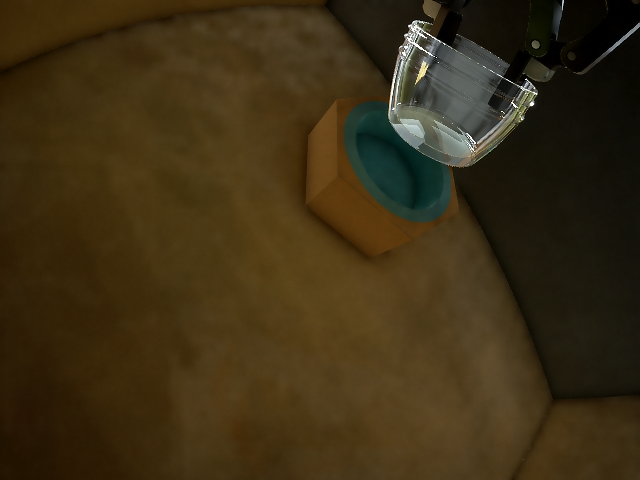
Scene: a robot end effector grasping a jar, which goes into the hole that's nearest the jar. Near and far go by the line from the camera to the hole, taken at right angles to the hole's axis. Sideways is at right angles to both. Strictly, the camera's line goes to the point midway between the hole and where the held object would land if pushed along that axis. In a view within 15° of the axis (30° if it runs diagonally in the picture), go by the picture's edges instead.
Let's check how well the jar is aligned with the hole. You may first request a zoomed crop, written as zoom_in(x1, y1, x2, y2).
zoom_in(270, 0, 580, 310)
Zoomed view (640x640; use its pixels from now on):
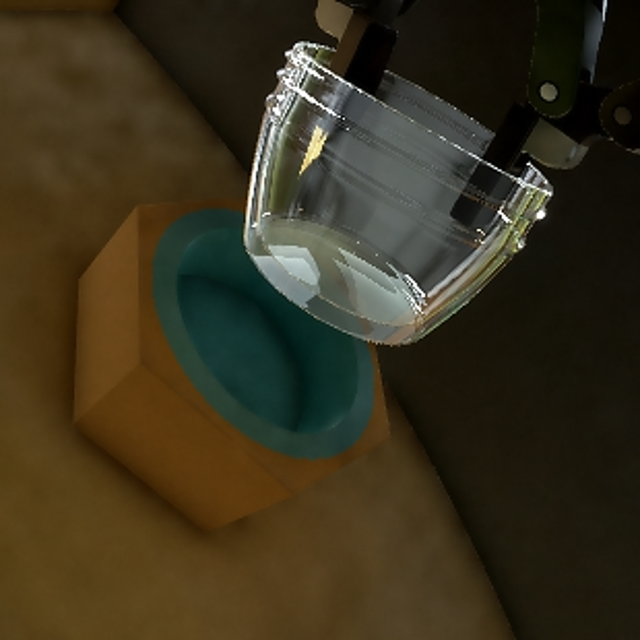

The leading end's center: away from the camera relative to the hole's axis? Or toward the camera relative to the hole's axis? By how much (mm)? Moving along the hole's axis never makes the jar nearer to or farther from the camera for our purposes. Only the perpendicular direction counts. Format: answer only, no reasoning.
2 mm away

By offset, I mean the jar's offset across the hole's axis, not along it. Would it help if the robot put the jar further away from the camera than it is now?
No

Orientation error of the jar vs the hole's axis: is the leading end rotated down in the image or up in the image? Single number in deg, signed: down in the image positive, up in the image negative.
20

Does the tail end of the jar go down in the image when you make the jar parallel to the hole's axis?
yes

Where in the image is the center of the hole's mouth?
[276, 324]

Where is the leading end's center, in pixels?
[334, 280]

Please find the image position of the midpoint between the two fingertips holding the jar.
[393, 174]

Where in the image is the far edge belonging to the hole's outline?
[325, 287]

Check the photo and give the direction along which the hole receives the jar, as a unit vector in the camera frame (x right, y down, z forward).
[-0.44, 0.28, 0.85]

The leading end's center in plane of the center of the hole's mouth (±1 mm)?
no

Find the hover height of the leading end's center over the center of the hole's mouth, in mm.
29

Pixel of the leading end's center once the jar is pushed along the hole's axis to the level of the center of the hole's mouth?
[278, 321]

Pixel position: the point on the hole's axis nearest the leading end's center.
[332, 282]

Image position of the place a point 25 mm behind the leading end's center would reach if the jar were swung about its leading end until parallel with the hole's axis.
[389, 239]
